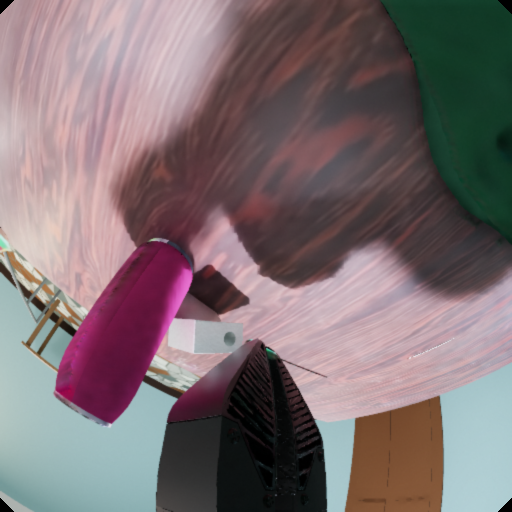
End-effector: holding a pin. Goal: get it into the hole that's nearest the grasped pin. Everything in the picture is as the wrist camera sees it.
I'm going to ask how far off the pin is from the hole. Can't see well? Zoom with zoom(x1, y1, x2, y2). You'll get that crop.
zoom(180, 270, 330, 420)
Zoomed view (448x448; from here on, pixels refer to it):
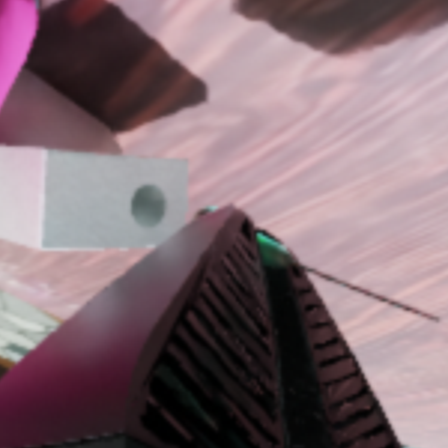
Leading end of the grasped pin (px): (206, 224)
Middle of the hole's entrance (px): (149, 206)
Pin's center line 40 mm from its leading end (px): (382, 299)
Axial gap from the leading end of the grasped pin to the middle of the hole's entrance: 23 mm
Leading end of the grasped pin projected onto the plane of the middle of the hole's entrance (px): (127, 214)
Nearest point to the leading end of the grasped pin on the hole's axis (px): (229, 214)
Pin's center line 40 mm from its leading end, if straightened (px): (409, 241)

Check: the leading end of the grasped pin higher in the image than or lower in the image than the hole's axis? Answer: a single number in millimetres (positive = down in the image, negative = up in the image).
2

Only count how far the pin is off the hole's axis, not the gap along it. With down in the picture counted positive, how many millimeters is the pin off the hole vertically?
2 mm

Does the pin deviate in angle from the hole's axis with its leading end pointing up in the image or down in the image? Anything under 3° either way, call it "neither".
Up

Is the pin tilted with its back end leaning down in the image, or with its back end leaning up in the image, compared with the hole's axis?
Down

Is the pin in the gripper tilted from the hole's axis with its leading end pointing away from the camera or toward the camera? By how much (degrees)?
Away, 6°

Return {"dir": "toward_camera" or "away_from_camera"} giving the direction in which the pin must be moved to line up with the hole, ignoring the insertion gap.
{"dir": "away_from_camera"}

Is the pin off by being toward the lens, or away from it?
Toward the lens, 5 mm.
